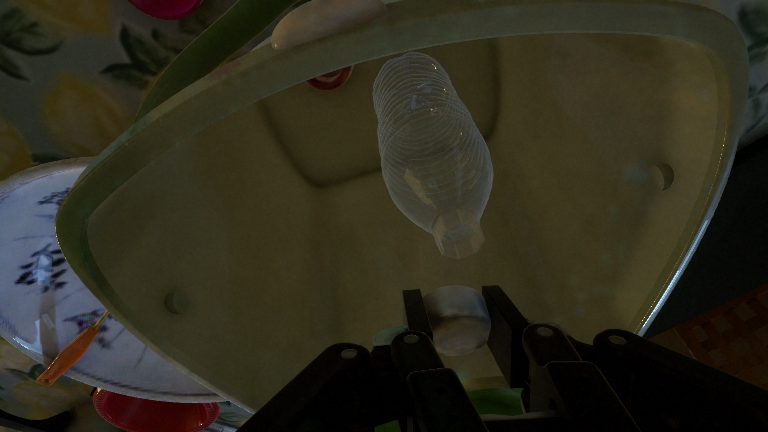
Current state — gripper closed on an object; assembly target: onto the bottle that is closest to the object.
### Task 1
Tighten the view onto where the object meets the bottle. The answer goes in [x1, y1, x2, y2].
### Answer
[340, 160, 530, 350]
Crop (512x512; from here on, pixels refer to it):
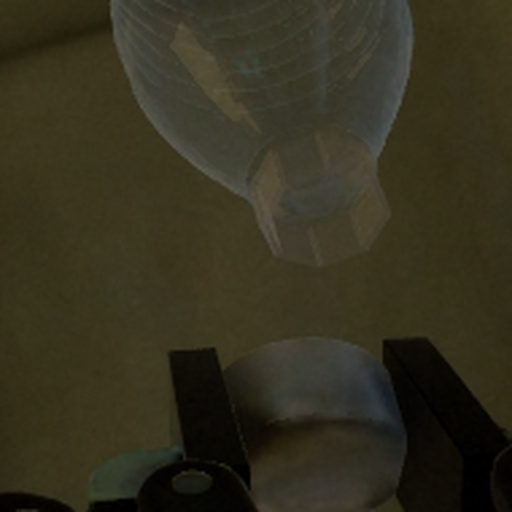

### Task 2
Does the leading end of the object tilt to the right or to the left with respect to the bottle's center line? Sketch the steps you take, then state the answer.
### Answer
Leading end at (298, 395)
10 mm back along its center line: (309, 451)
If it were straight, that would be at (312, 450)
The difference has a component of 2.6 px to the left
At about 6.99 px/mm, that's 2.6 / 6.99 = 0.4 mm
Its tail end leans asin(0.4 / 10) = 2° that way, so its leading end points to the right
=> right

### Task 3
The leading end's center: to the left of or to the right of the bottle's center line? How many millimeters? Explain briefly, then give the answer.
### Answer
Leading end at (298, 395), bottle at (324, 219)
Gap along the axis ≈ 34.0 mm
Pushed straight on, it lands at (260, 244)
Its miss has a component of 69.0 px to the left
Scale that way ≈ 5.81 px/mm
Offset = 69.0 / 5.81 = 11.9 mm
=> left, 11.9 mm

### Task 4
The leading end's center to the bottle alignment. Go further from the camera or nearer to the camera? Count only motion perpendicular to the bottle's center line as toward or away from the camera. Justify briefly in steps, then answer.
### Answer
Leading end at (298, 395), bottle at (324, 219)
Gap along the axis ≈ 34.0 mm
Pushed straight on, it lands at (260, 244)
Its miss has a component of 7.2 px further from the camera
Scale that way ≈ 4.21 px/mm
Offset = 7.2 / 4.21 = 1.7 mm
=> nearer
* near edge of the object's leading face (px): (278, 336)
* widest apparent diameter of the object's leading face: 188 px
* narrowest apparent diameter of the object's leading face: 117 px
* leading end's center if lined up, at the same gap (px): (373, 369)
